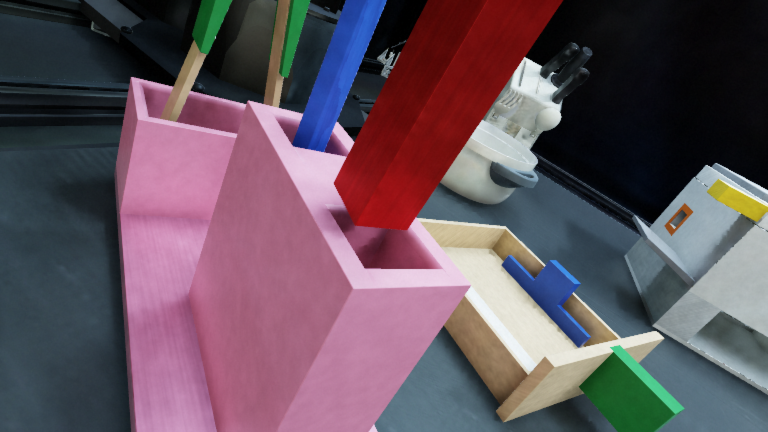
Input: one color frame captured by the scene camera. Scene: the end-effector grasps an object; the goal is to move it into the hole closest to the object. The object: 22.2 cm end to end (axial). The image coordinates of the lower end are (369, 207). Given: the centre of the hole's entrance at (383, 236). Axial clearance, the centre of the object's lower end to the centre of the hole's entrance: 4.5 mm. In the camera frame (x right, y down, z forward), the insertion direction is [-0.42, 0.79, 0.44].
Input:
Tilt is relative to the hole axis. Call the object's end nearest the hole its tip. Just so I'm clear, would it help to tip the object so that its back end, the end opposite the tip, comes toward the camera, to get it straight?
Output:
No
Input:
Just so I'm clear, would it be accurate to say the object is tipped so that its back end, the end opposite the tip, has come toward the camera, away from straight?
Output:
Yes
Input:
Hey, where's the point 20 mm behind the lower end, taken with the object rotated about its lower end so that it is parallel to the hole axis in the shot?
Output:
(407, 133)
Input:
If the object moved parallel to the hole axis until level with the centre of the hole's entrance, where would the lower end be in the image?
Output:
(362, 222)
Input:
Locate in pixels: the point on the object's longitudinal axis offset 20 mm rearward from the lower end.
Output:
(411, 137)
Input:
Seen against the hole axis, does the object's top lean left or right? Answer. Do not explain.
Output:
Right
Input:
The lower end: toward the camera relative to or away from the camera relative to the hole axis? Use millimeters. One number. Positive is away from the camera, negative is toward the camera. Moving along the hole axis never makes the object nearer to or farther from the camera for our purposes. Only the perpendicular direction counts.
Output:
+1.3
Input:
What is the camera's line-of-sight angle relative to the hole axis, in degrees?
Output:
61°
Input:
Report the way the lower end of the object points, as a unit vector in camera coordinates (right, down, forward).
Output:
[-0.46, 0.73, 0.50]
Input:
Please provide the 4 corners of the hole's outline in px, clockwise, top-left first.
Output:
(327, 205), (397, 212), (440, 267), (365, 267)
